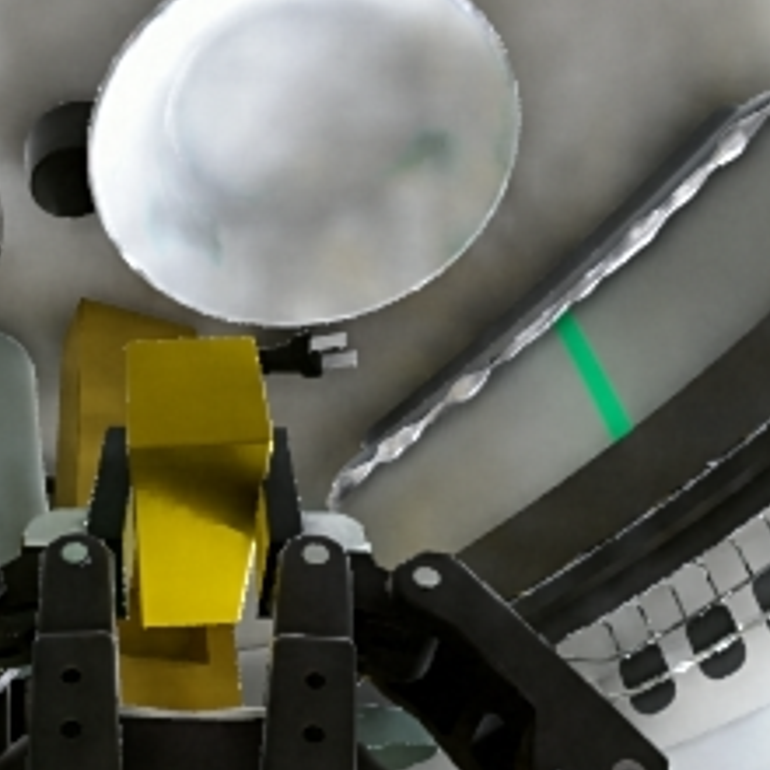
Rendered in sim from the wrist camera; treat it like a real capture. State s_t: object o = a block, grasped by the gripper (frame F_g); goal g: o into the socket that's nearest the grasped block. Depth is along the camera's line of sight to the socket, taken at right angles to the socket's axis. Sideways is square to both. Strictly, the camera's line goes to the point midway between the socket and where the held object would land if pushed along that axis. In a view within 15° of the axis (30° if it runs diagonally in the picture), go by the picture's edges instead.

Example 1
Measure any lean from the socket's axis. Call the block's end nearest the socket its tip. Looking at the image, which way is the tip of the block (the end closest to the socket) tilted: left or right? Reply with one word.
right
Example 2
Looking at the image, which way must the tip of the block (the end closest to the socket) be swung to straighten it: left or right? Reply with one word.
left
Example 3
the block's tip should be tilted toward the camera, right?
yes
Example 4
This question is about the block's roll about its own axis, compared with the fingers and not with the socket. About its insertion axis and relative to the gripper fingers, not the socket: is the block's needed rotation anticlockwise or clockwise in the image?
clockwise
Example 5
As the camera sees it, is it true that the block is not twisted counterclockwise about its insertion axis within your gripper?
No
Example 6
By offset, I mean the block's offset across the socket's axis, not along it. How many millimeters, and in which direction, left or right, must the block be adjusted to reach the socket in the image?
1.6 mm, right
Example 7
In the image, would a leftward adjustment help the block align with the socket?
No
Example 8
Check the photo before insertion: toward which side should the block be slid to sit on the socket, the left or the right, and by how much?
The right, 1.6 mm
